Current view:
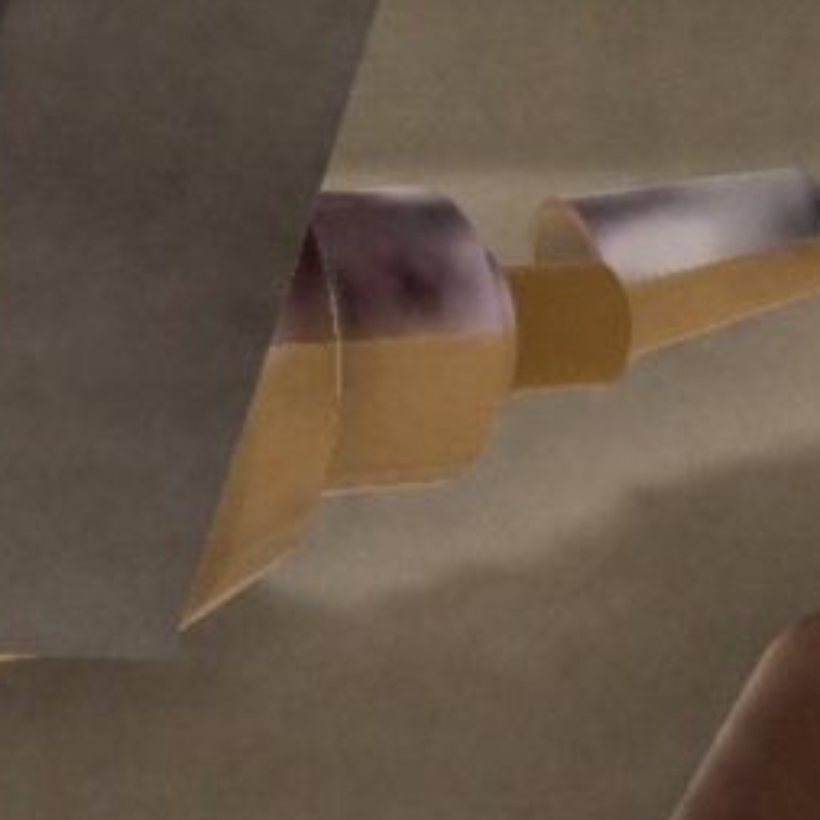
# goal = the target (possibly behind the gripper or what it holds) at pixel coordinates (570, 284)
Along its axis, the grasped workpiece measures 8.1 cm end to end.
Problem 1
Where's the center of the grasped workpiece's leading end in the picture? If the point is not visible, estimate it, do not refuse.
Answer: (599, 323)

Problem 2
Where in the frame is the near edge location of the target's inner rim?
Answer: (600, 277)

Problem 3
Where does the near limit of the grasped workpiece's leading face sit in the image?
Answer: (631, 316)

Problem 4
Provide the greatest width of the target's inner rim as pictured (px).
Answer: 146

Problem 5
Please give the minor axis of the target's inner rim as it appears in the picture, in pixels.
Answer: 62

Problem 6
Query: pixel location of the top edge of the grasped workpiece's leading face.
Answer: (591, 260)

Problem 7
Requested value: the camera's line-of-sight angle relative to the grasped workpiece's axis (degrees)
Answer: 59

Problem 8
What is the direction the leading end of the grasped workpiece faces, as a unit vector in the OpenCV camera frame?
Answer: [0.86, -0.05, 0.51]

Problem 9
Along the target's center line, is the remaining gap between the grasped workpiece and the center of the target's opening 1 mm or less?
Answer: Yes

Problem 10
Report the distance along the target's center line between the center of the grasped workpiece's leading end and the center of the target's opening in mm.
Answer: 1 mm

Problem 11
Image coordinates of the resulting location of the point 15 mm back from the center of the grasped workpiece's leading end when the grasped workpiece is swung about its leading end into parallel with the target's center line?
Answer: (372, 377)

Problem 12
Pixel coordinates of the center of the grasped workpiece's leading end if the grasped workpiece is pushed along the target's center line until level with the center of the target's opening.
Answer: (611, 320)

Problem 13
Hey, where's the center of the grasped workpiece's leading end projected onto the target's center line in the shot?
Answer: (558, 287)

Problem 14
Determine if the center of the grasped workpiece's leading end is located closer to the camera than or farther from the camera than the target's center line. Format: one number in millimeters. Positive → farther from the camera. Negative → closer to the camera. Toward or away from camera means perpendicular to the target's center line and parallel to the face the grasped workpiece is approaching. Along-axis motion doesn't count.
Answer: -4

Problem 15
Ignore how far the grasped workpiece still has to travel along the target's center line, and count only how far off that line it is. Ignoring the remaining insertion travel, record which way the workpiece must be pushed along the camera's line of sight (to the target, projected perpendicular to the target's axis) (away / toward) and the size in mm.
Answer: Away, 4 mm

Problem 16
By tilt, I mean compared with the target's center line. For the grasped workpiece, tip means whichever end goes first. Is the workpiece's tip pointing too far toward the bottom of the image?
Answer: Yes

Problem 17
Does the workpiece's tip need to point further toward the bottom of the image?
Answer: No

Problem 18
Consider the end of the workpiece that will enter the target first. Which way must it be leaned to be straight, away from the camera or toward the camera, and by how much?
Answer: Toward the camera, 6°

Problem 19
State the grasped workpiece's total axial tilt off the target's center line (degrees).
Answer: 10
